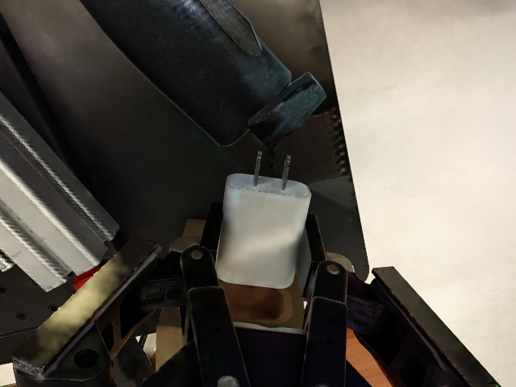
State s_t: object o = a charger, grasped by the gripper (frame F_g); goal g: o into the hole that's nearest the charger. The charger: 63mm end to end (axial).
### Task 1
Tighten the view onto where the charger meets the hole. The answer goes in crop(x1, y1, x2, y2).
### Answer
crop(140, 90, 380, 330)
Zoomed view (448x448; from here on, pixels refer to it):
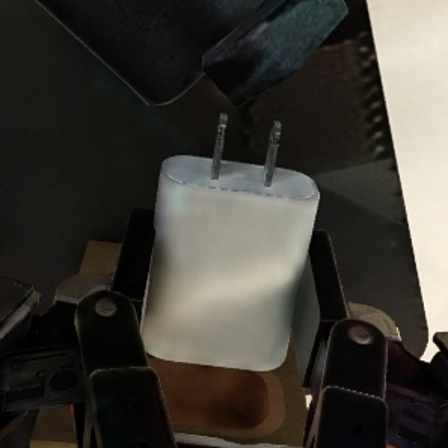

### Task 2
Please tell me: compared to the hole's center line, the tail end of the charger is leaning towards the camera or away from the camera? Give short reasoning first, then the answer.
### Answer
If it were straight, the charger would be seen about 51° from end-on
It's seen about 58° from end-on
Its tail end leans 58 - 51 = 7° away from the camera, so its leading end points towards the camera
=> away

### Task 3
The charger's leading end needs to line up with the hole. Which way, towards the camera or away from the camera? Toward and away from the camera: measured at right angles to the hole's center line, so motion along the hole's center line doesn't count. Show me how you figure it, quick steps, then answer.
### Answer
Leading end at (212, 342), hole at (195, 391)
Gap along the axis ≈ 14.4 mm
Pushed straight in, it lands at (205, 383)
Its miss has a component of 9.9 px away from the camera
Scale that way ≈ 2.54 px/mm
Offset = 9.9 / 2.54 = 3.9 mm
=> towards

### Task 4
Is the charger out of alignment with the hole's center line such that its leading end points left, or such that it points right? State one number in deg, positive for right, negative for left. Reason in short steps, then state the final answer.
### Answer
Leading end at (212, 342)
50 mm back along its center line: (241, 166)
If it were straight, that would be at (238, 175)
The difference has a component of 2.5 px right
At about 4.18 px/mm, that's 2.5 / 4.18 = 0.6 mm
Its tail end leans asin(0.6 / 50) = 1° that way, so its leading end points left
=> -1

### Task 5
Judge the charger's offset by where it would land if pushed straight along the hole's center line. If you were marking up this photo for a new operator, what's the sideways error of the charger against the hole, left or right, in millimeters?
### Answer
Right, 2.3 mm

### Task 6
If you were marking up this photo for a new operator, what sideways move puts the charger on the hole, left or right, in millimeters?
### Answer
Left, 2.3 mm
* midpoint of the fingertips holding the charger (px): (224, 244)
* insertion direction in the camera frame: [-0.13, 0.88, 0.46]
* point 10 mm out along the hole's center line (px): (200, 363)
